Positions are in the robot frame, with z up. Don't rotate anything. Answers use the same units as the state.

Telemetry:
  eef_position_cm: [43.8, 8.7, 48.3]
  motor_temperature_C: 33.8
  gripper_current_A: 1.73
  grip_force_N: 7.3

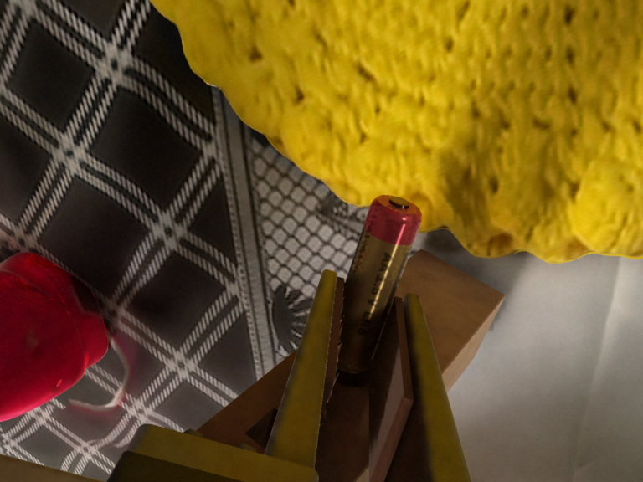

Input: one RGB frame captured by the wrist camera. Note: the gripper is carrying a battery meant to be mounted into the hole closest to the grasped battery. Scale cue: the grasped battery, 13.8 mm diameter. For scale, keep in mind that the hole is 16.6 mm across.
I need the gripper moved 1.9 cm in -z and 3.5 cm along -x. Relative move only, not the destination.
[-3.5, 0.0, -1.9]
